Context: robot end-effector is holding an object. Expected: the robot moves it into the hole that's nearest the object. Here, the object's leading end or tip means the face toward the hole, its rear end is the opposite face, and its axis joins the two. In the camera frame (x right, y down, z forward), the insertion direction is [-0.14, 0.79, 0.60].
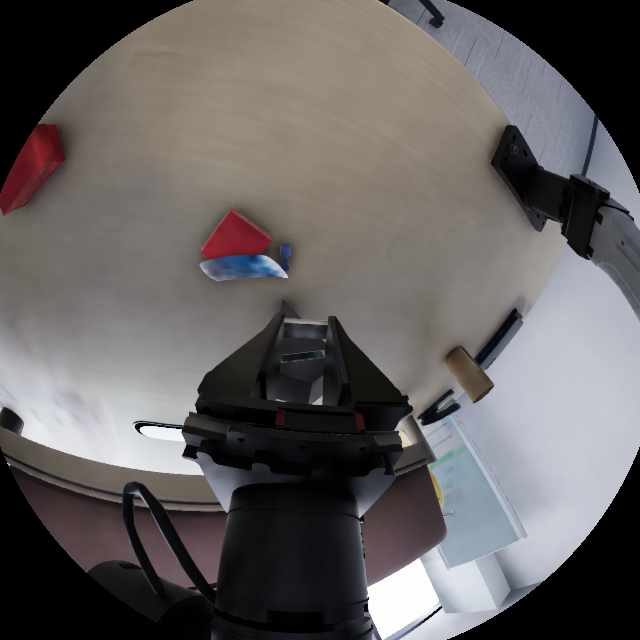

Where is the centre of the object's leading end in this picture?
[305, 335]

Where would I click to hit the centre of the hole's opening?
[302, 356]

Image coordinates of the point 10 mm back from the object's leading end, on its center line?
[307, 323]

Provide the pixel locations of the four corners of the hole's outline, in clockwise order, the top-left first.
[280, 355], [321, 350], [324, 357], [282, 362]

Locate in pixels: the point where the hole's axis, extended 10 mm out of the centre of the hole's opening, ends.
[304, 346]

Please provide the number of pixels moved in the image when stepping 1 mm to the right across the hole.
1.4

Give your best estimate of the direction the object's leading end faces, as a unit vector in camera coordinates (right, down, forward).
[-0.14, 0.85, 0.50]

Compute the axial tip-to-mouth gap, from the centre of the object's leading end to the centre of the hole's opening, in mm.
20.3 mm

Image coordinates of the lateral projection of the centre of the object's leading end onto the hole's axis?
[305, 335]

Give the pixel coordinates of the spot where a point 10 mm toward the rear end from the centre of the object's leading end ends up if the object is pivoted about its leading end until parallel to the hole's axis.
[307, 324]

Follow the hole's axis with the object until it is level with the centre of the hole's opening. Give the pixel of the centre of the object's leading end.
[302, 356]

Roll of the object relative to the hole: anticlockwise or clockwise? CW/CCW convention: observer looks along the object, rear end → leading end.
Clockwise

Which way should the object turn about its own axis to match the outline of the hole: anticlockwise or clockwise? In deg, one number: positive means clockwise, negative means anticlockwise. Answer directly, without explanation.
-11

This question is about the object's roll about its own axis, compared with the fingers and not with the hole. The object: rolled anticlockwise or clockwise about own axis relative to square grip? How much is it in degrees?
Anticlockwise, 6°

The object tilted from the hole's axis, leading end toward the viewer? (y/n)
Yes

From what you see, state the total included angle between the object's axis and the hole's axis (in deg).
7°
